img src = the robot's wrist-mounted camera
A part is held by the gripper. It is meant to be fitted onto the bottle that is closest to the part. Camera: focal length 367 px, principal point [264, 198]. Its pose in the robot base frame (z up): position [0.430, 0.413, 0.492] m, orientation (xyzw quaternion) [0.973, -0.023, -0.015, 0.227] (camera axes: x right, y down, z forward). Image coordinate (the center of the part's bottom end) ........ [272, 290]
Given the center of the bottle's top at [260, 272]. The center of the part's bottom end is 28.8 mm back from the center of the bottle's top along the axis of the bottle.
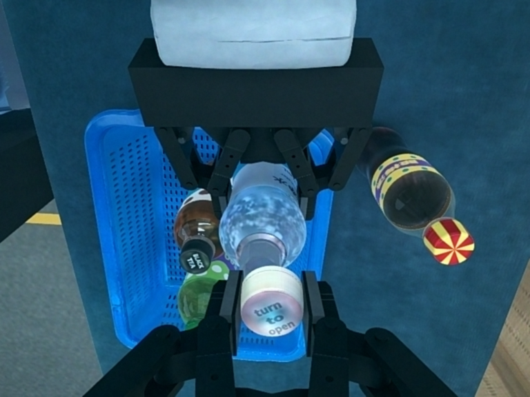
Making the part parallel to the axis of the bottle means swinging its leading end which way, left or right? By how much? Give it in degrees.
0°
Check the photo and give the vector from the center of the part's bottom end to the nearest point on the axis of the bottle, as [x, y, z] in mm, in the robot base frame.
[-7.3, -10.8, 0.0]
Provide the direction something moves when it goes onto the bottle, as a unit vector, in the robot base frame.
[0.00, 0.00, -1.00]
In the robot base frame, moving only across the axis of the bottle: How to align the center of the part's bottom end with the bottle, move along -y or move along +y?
-y
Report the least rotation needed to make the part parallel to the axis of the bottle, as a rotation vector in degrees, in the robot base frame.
[0, 0, 0]
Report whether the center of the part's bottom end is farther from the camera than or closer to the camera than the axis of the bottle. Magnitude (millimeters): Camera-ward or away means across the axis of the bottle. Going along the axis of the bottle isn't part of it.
11.3 mm closer
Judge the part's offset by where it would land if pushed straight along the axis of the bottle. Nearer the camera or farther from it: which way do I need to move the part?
Farther from it.
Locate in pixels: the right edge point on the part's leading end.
[302, 291]
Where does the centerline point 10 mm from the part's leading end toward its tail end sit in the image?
[271, 304]
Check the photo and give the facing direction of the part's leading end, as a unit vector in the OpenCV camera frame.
[0.02, -0.44, 0.90]
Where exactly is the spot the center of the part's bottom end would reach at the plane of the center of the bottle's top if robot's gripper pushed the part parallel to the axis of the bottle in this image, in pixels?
[272, 257]
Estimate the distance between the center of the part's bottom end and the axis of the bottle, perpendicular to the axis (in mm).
13.1
